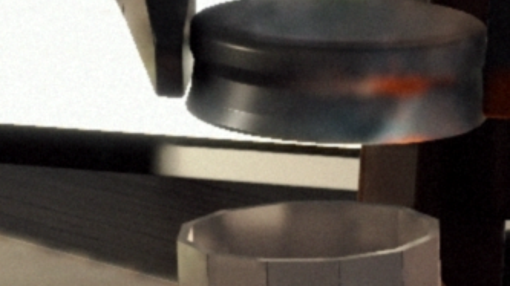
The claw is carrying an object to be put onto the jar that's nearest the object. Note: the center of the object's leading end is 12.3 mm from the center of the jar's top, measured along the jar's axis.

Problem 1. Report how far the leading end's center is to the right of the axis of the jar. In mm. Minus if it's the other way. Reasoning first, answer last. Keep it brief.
Leading end at (335, 111), jar at (308, 229)
Gap along the axis ≈ 12.3 mm
Pushed straight on, it lands at (337, 196)
Its miss has a component of 29.8 px to the right
Scale that way ≈ 7.26 px/mm
Offset = 29.8 / 7.26 = 4.1 mm
=> +4.1

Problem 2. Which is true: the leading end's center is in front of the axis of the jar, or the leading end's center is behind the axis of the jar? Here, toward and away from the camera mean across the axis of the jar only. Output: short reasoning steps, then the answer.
Leading end at (335, 111), jar at (308, 229)
Gap along the axis ≈ 12.3 mm
Pushed straight on, it lands at (337, 196)
Its miss has a component of 32.3 px away from the viewer
Scale that way ≈ 1.64 px/mm
Offset = 32.3 / 1.64 = 19.7 mm
=> Behind

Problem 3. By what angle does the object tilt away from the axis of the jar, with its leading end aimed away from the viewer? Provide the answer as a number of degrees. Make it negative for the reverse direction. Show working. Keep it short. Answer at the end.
If it were straight, the object would be seen about 79° from end-on
It's seen about 77° from end-on
Its tail end leans 79 - 77 = 2° toward the viewer, so its leading end points away from the viewer
=> +2
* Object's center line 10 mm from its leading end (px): (338, 41)
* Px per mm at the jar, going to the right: 7.4
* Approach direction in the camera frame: [0.05, 0.97, 0.23]
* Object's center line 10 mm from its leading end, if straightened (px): (333, 40)
